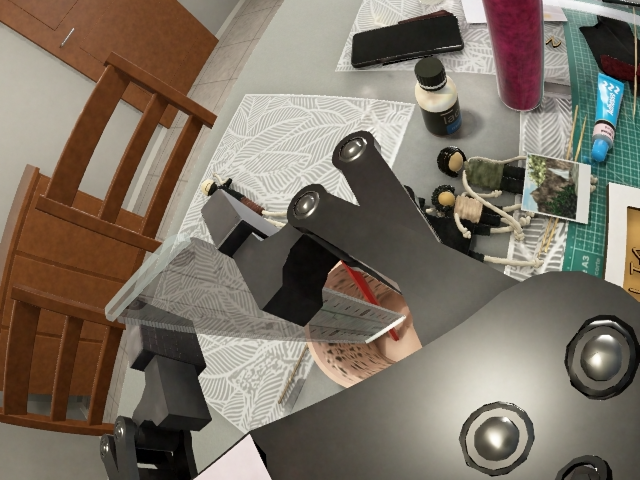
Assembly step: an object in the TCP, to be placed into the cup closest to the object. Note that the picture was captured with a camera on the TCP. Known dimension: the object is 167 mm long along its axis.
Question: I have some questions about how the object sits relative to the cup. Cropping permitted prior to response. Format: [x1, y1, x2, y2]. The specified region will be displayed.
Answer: [210, 140, 550, 480]
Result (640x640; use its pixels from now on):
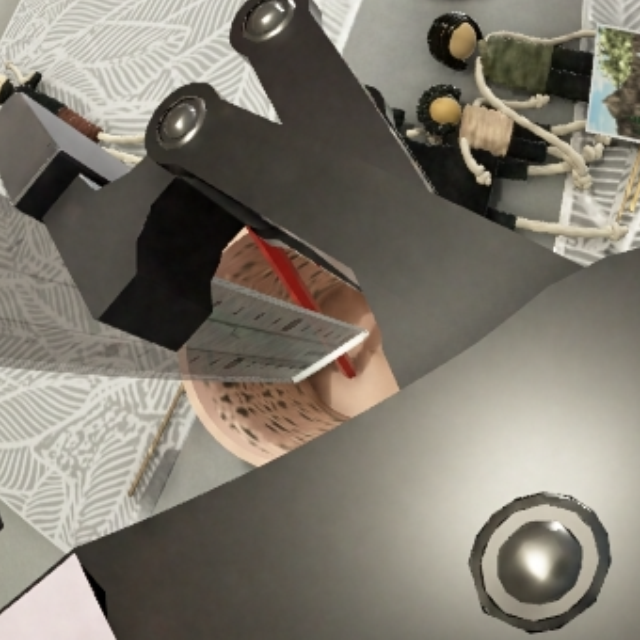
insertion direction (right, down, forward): [0.45, 0.27, 0.85]
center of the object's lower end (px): (332, 357)
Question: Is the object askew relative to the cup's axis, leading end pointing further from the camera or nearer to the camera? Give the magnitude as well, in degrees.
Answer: 1° nearer
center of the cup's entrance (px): (298, 339)
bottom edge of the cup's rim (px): (279, 463)
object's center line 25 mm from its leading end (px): (308, 354)
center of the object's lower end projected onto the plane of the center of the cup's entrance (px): (334, 357)
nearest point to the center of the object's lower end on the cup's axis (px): (296, 338)
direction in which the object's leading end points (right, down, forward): [0.46, 0.29, 0.84]
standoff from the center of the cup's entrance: 2 mm
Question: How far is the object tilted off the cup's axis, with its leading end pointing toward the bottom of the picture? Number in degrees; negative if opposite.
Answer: 1
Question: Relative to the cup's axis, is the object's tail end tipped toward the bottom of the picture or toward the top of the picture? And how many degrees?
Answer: 1° up
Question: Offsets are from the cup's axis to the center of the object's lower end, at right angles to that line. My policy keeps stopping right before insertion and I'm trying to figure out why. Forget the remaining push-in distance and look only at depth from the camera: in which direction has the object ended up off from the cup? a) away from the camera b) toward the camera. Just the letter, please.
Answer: b
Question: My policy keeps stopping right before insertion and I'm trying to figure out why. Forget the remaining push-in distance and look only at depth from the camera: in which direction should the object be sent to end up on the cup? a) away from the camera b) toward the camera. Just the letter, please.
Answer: a
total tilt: 1°
